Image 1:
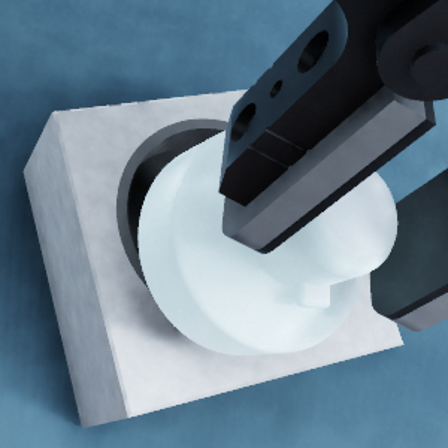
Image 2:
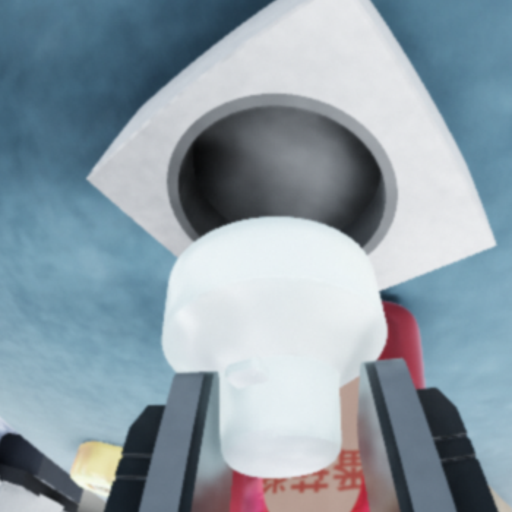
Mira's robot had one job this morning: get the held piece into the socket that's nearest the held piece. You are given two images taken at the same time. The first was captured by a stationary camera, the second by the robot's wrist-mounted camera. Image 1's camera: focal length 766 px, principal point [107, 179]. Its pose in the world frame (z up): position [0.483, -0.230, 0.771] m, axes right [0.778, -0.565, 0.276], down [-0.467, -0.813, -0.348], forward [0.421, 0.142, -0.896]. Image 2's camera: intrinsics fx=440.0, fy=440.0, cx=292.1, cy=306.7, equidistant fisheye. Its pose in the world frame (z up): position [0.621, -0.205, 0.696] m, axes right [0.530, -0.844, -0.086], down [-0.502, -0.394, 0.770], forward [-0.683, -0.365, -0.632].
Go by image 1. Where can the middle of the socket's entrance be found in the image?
[221, 218]
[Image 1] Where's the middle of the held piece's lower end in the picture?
[232, 246]
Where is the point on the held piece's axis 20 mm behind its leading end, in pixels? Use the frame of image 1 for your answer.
[294, 228]
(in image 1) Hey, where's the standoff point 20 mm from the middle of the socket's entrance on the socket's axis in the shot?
[262, 187]
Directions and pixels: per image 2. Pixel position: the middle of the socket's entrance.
[280, 201]
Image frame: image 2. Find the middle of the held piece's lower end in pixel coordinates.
[272, 292]
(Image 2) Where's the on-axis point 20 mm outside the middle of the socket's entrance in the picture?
[267, 269]
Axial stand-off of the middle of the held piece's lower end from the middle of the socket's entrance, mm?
14.8 mm
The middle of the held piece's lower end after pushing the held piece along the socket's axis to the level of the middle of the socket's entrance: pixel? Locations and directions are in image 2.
[279, 243]
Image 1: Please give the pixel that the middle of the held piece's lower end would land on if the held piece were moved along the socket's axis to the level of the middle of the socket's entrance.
[203, 265]
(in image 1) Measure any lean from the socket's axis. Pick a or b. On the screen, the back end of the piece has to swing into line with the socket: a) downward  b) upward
b
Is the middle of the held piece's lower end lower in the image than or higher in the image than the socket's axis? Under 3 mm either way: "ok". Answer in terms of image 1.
lower
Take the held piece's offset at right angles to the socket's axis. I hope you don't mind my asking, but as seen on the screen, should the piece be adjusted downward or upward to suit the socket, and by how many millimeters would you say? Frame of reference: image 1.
Upward, 11.0 mm
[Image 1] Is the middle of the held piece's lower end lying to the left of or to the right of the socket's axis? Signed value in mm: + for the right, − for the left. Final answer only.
-4.8
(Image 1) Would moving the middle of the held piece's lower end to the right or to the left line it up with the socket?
right
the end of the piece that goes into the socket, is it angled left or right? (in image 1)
left
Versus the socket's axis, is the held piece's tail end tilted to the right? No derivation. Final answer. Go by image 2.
yes
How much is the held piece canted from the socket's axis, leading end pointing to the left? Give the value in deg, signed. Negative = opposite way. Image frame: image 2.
9
